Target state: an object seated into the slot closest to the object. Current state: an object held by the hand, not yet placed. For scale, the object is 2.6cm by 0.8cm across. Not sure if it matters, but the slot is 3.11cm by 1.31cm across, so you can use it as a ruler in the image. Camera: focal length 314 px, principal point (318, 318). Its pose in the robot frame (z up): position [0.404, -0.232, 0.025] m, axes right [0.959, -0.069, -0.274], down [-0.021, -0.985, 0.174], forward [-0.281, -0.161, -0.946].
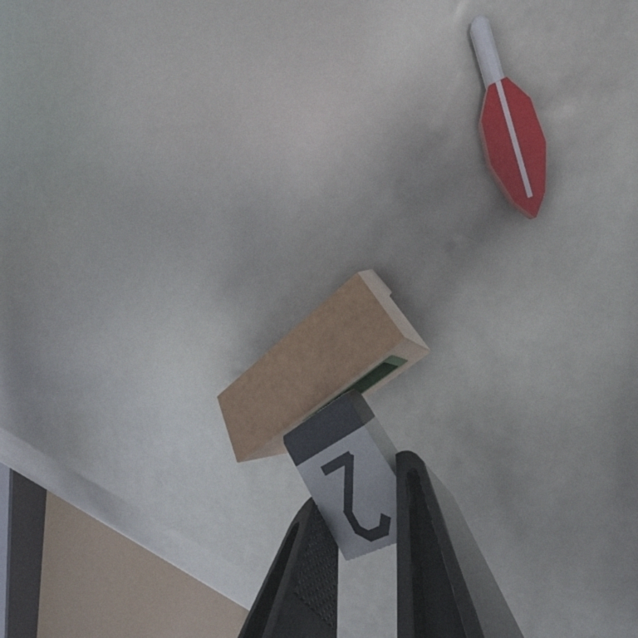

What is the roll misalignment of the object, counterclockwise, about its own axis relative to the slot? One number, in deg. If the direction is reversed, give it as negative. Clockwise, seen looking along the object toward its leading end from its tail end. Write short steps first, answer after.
Across its leading end, its midline runs from (288, 433) to (350, 390)
Matched to the slot, that would run from (285, 434) to (352, 389)
So it's rolled about 6° counterclockwise
=> +6
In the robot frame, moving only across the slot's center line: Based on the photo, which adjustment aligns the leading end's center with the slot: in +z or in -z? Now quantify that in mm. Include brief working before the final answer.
Move right ≈ 13.3 mm, along [0.84, 0.38, -0.39]
Move away from the camera ≈ 15.3 mm, along [-0.08, -0.61, -0.79]
z: 13.3 × -0.39 + 15.3 × -0.79 = -17.3 mm
=> -z, 17.3 mm
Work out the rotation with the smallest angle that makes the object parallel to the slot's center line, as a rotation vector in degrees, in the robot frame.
[-11, -7, 2]
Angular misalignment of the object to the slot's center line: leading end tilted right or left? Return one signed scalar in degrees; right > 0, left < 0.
-4
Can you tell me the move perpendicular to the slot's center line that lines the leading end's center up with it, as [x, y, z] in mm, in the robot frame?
[9.9, -4.3, -17.2]
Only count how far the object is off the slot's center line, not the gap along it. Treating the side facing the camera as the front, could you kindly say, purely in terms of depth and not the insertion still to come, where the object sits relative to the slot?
In front of it
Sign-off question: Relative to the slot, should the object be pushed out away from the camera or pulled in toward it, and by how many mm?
Out away from the camera, 15.3 mm
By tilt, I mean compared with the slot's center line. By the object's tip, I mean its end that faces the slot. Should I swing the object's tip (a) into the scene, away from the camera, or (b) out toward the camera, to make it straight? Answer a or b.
a
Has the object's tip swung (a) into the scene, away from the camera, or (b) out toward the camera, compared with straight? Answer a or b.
b
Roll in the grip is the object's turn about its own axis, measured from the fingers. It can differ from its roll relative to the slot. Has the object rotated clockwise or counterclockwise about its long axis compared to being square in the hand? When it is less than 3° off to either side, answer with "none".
counterclockwise
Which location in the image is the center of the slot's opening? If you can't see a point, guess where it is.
(355, 390)
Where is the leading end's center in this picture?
(317, 412)
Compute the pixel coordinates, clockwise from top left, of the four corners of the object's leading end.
(280, 437), (344, 393), (356, 387), (295, 428)
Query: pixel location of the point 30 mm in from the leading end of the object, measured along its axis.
(378, 517)
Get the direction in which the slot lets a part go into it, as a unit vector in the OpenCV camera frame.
[-0.43, -0.75, 0.50]
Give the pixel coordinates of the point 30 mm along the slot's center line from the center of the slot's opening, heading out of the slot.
(406, 481)
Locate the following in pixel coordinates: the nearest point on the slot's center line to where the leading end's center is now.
(362, 403)
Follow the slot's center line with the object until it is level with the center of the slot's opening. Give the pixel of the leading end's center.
(310, 398)
